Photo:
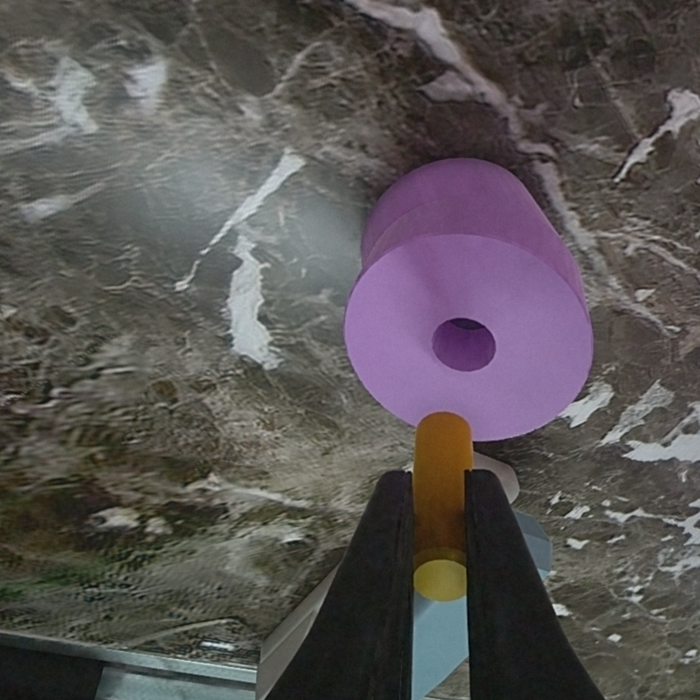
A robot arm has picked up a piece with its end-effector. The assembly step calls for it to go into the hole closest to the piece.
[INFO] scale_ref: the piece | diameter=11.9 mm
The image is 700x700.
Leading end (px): (443, 429)
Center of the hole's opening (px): (463, 345)
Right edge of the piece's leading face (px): (471, 433)
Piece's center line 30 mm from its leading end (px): (442, 568)
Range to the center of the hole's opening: 13.3 cm
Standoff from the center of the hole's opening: 14 mm
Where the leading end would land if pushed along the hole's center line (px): (451, 383)

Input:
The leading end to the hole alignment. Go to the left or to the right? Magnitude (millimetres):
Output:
Right, 1 mm

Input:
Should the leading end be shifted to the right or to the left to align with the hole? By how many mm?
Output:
Right, 1 mm

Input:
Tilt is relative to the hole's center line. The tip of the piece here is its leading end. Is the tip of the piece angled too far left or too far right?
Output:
Too far left

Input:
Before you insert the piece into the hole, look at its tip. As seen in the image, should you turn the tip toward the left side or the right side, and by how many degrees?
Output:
The right side, 7 degrees

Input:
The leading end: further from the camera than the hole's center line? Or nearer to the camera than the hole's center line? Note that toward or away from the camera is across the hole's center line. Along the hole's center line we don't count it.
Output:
Further

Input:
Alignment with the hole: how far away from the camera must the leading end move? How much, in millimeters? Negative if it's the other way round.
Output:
-12

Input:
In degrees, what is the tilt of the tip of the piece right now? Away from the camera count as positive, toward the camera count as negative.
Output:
+2°

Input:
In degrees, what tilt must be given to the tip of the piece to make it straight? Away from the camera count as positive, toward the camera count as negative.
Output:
-2°
